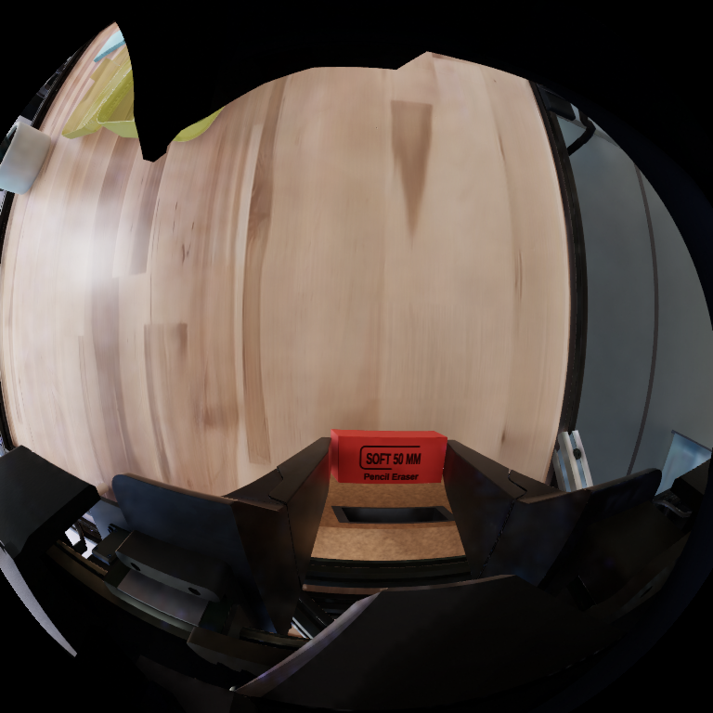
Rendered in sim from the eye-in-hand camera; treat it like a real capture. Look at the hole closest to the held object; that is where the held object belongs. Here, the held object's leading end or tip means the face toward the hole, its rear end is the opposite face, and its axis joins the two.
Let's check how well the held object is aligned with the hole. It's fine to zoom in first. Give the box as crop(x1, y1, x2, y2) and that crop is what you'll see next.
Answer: crop(230, 350, 470, 590)
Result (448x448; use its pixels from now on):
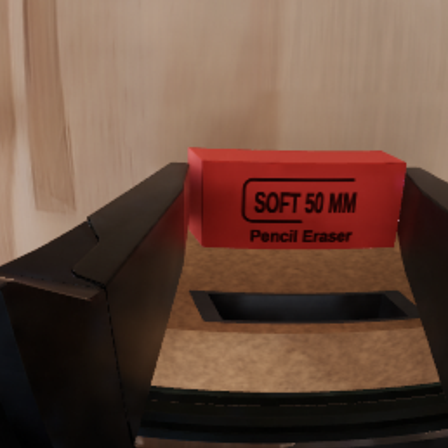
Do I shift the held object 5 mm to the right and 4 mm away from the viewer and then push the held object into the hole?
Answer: Yes. It's already straight, so go ahead.
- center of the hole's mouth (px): (307, 308)
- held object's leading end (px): (290, 241)
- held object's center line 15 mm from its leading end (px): (294, 179)
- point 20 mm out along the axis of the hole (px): (314, 238)
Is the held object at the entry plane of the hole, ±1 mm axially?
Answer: no
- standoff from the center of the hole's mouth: 21 mm
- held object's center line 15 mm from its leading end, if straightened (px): (295, 178)
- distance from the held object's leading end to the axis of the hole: 7 mm
